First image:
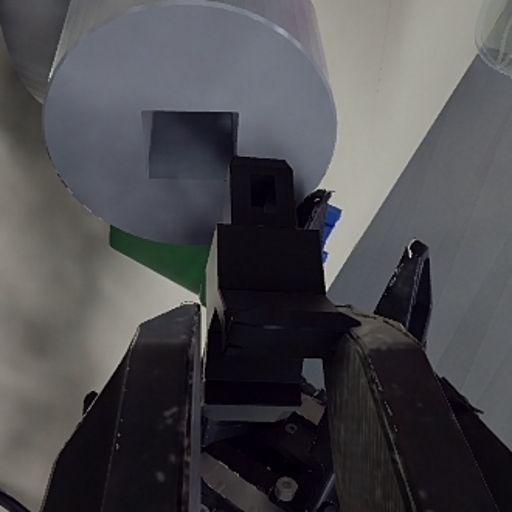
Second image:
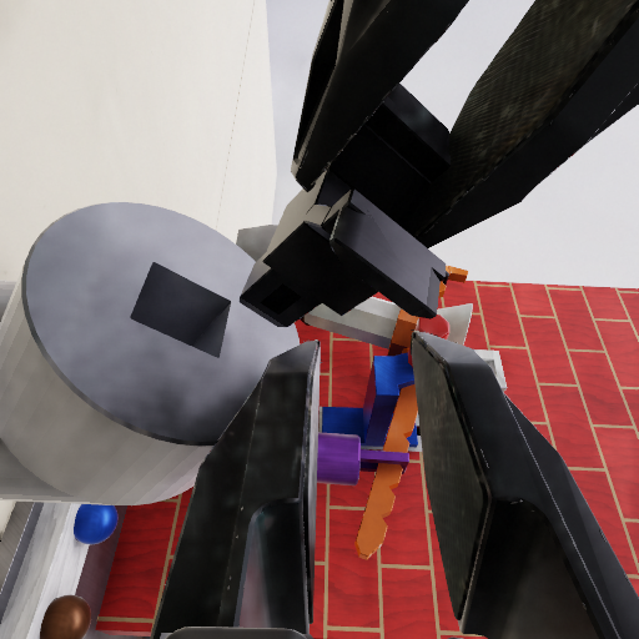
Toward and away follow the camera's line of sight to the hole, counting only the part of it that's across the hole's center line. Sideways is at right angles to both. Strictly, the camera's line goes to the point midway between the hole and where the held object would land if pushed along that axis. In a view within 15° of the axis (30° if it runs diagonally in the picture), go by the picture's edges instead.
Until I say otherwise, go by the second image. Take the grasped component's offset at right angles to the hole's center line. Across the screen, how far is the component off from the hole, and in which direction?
11.5 mm to the right

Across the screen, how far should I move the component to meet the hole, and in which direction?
11.5 mm to the left

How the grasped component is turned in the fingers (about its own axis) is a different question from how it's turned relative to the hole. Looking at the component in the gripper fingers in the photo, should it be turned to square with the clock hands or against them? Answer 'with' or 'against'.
against

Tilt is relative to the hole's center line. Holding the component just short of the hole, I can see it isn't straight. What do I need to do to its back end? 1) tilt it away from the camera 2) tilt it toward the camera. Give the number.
1

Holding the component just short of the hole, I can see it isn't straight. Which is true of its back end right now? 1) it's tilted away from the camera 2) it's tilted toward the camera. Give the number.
2

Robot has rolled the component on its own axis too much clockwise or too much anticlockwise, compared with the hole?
clockwise

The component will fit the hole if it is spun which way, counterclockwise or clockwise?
counterclockwise

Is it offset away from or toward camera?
Away
